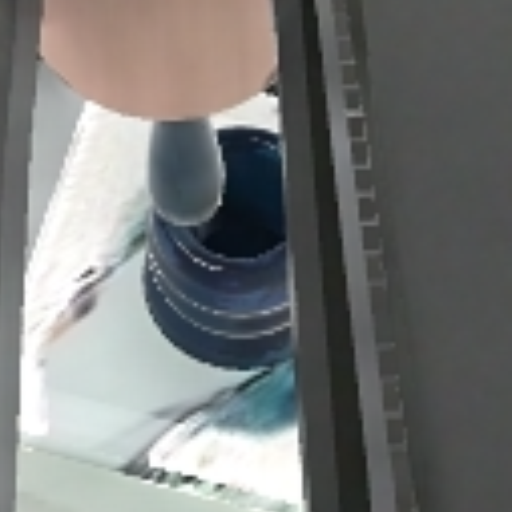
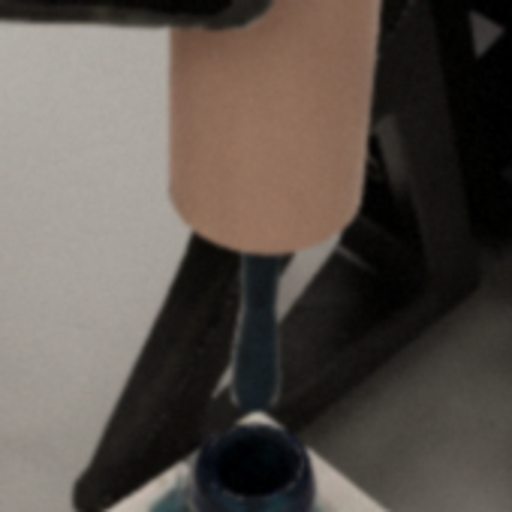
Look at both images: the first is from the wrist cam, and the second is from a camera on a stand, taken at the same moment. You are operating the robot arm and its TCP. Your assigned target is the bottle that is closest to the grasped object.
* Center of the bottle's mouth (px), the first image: (240,200)
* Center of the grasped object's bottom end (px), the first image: (186,201)
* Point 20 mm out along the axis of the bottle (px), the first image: (235,53)
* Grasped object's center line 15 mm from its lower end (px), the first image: (178,85)
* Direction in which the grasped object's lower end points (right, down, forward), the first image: [-0.01, 0.44, 0.90]
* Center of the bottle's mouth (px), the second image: (253,462)
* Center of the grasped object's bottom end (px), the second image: (254,403)
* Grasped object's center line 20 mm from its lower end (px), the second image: (262,239)
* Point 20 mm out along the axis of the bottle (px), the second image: (255,305)
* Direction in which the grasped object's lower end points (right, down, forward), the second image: [-0.03, 0.57, 0.82]
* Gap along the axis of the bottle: 4 mm
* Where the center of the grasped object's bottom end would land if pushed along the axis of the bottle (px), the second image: (253,432)
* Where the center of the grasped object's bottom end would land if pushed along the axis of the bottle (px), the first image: (189,228)
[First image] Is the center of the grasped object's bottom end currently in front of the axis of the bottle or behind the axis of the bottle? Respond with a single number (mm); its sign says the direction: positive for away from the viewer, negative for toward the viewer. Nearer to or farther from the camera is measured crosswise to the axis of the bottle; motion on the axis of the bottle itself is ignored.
-2
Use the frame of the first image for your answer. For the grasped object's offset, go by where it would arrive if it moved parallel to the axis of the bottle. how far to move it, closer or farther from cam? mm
farther, 2 mm
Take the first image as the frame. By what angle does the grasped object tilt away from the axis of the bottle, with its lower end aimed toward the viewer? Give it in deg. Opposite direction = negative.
2
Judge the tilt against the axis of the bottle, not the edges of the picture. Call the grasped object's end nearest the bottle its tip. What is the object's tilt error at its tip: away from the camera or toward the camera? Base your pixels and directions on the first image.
The tip is off by 2° toward the camera.
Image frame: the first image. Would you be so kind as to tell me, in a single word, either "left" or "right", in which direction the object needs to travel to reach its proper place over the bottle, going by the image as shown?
right
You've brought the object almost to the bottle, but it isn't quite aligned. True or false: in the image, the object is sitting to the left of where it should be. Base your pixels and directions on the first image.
True
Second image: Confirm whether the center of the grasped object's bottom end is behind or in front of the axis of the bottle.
Behind
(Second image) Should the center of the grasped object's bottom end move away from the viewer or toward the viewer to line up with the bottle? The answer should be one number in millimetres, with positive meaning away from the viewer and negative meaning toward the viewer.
-4
